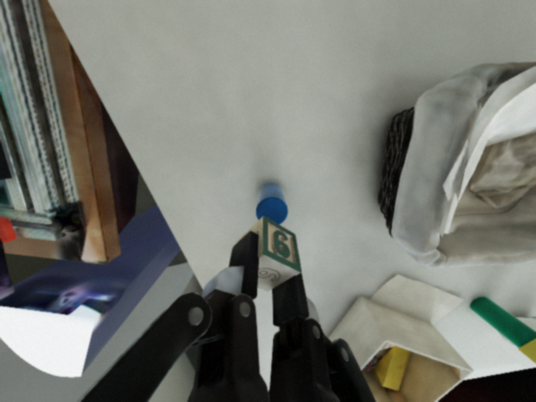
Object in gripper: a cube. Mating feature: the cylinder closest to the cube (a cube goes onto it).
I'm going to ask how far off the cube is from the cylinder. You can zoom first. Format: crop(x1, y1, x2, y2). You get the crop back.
crop(190, 150, 330, 290)
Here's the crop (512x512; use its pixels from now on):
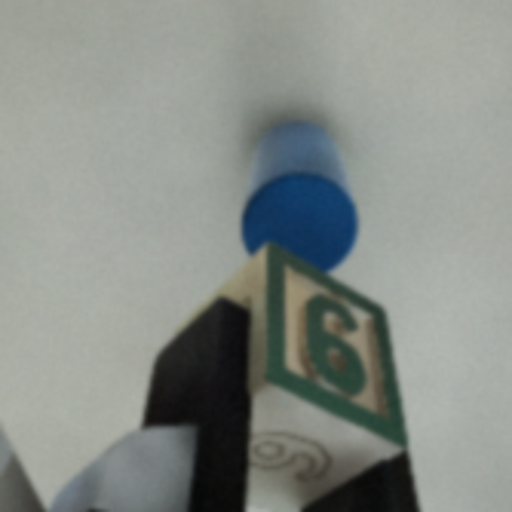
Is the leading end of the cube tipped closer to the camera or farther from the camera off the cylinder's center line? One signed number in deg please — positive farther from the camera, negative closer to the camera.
-20
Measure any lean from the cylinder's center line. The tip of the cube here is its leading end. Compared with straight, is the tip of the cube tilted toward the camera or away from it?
The tip is tilted 20° toward the camera.
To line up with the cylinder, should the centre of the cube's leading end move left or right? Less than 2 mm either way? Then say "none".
right
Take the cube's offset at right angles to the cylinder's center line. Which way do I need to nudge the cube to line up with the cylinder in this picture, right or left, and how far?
Right, 4.6 mm
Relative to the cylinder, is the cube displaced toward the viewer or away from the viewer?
Away from the viewer
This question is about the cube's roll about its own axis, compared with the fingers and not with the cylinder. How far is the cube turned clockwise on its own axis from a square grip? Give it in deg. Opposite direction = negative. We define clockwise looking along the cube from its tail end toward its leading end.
1
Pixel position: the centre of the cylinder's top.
(299, 229)
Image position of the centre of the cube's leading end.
(279, 316)
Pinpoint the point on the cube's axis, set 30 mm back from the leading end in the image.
(280, 458)
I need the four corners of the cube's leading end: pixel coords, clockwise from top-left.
(175, 325), (268, 238), (385, 308), (288, 381)
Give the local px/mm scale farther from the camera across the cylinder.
3.8
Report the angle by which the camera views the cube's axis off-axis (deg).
49 degrees
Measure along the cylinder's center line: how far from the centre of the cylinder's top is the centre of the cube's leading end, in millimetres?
34.0 mm
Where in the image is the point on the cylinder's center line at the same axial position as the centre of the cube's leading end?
(302, 292)
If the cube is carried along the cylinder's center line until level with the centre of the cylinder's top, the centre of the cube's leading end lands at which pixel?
(281, 249)
